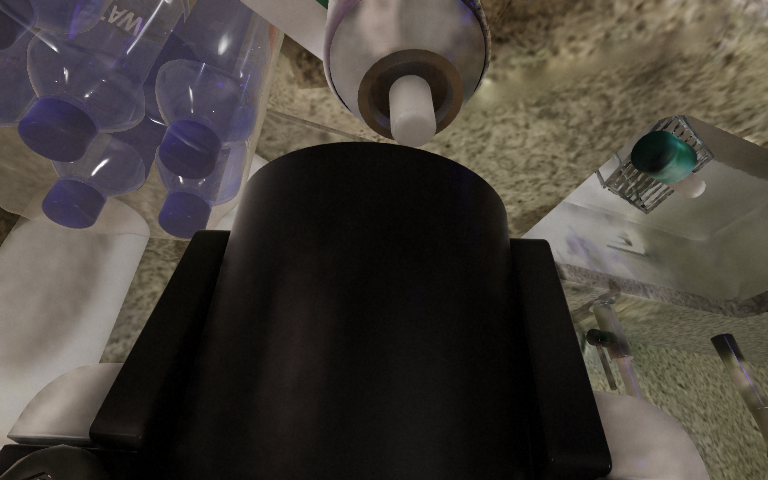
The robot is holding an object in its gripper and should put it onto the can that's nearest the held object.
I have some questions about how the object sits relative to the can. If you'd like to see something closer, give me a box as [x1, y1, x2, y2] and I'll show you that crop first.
[210, 20, 670, 480]
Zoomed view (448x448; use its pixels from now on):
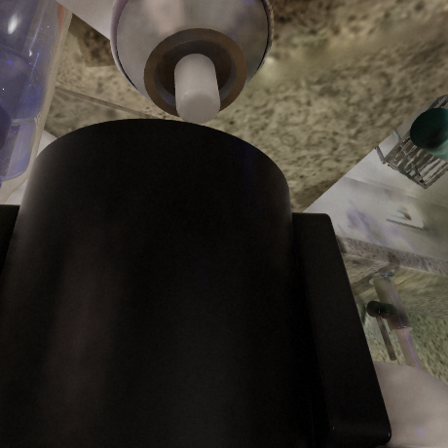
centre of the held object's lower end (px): [159, 205]
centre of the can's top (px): [198, 109]
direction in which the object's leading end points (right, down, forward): [0.06, -0.87, 0.48]
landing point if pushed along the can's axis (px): [157, 94]
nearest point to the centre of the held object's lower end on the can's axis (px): [209, 218]
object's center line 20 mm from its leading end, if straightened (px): [160, 295]
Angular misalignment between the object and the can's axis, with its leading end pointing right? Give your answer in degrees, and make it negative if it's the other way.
5
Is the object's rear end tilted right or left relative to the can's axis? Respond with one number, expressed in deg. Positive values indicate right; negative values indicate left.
-5
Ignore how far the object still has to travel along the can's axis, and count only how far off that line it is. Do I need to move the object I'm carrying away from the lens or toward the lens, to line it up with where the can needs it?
I need to move it away from the lens.
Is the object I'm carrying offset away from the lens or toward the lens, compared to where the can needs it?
It's offset toward the lens.
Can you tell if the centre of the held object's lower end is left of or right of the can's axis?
left
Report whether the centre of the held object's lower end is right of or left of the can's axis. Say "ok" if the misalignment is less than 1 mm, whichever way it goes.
left
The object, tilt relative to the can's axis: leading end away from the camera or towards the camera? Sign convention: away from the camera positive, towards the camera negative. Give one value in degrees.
-7
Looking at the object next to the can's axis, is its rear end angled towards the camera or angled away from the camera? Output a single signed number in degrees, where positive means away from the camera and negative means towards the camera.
7
